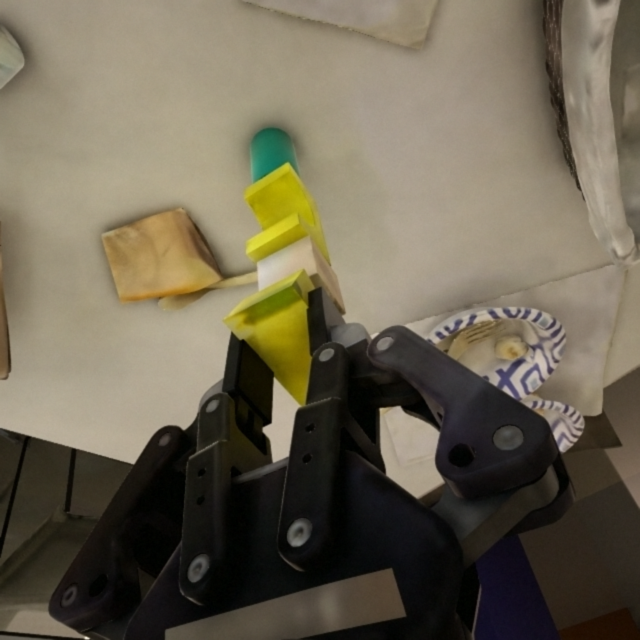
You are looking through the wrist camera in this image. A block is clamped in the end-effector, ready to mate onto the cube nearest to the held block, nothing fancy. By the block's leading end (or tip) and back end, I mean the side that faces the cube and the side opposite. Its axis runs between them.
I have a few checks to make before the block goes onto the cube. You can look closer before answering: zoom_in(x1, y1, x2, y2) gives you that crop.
zoom_in(200, 230, 420, 450)
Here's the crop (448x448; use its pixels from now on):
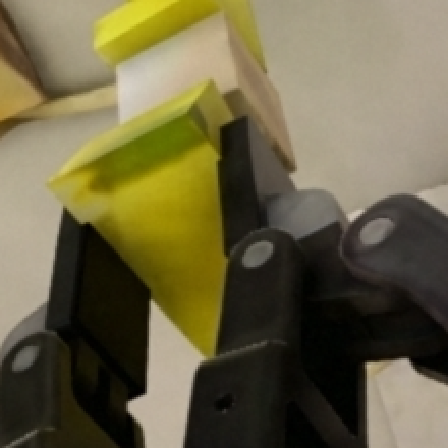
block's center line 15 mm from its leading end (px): [209, 264]
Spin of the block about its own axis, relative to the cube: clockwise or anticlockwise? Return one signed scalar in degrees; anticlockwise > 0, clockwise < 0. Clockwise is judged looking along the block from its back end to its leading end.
0
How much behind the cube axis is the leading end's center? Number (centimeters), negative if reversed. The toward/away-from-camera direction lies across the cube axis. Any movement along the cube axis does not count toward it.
0.67
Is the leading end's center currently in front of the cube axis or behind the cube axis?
behind
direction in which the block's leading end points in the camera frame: [0.12, -0.30, 0.95]
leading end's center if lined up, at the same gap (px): [220, 214]
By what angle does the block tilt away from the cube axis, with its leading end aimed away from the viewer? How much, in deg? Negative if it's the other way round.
27
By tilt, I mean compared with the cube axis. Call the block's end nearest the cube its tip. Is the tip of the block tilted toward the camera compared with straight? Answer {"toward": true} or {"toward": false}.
{"toward": false}
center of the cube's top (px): [211, 159]
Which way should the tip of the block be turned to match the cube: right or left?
Left
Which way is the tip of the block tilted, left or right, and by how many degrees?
Right, 11 degrees
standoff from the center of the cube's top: 1.66 cm
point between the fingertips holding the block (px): [183, 195]
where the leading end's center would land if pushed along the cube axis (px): [212, 182]
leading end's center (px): [220, 237]
